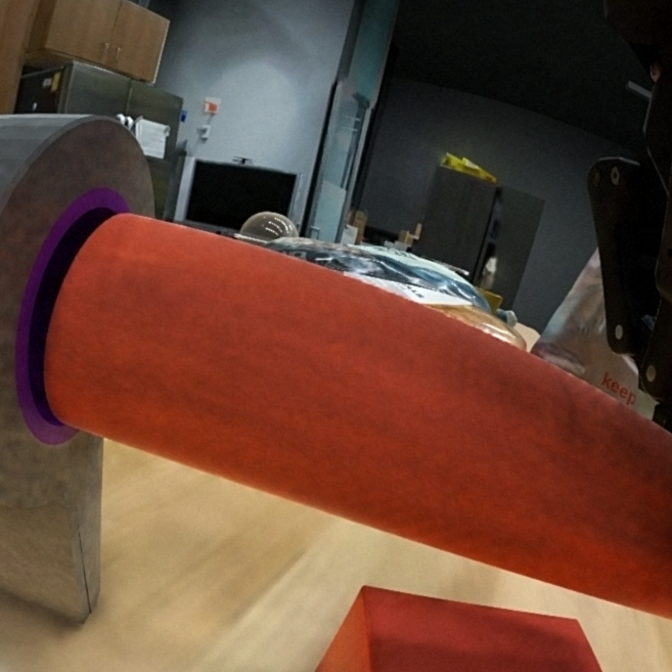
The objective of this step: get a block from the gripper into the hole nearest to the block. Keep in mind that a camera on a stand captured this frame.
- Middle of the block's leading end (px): (100, 319)
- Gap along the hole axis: 2.3 mm
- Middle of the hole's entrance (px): (87, 317)
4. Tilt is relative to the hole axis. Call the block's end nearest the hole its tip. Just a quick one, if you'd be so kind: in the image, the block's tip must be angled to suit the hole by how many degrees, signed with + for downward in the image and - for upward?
+3.8°
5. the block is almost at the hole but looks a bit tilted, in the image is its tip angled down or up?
its tip is angled up.
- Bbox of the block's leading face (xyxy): [41, 212, 144, 422]
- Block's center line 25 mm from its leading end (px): (240, 361)
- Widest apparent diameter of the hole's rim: 224 px
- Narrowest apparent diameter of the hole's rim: 91 px
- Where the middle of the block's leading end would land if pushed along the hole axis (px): (88, 317)
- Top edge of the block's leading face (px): (133, 215)
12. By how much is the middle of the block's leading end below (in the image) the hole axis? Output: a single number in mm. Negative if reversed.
-0.2
